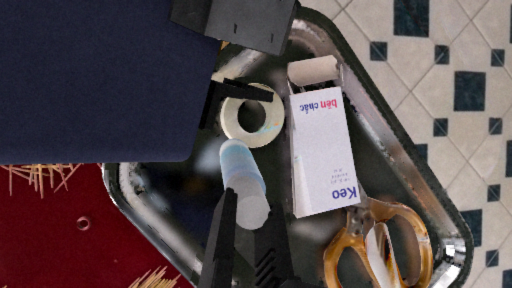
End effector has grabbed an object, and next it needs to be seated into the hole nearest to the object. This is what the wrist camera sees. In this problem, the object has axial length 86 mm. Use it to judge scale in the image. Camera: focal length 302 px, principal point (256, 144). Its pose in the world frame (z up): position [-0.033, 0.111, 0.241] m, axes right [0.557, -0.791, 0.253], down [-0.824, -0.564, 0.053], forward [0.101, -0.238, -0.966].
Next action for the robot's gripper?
Tilt the object's rear end 5° to the right and 13° toward the top of the picture, pivoting on its leading end. Move the object 18 mm to the right and 27 mm toward the top of the picture. Then push it straight in.
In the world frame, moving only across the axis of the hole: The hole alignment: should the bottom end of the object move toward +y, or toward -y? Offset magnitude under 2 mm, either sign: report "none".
none
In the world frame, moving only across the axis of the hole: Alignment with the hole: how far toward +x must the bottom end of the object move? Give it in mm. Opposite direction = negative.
32
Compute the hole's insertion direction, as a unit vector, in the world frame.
[0.00, 0.00, -1.00]
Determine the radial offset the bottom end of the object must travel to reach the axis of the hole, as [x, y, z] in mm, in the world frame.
[32.2, 1.1, 0.0]
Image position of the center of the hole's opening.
(254, 115)
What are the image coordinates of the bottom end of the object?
(234, 152)
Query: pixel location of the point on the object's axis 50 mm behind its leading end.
(242, 180)
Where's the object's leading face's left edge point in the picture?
(219, 152)
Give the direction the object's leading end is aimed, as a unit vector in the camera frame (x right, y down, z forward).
[-0.16, -0.28, 0.94]
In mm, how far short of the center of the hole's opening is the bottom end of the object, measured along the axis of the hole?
Can't tell exactly from nearly end-on: roughly 0 to 16 mm. A look from the side would settle it.
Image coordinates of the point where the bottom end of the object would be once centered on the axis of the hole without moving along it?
(258, 114)
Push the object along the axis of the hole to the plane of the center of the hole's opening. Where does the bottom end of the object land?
(231, 151)
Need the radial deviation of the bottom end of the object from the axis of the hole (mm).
32 mm
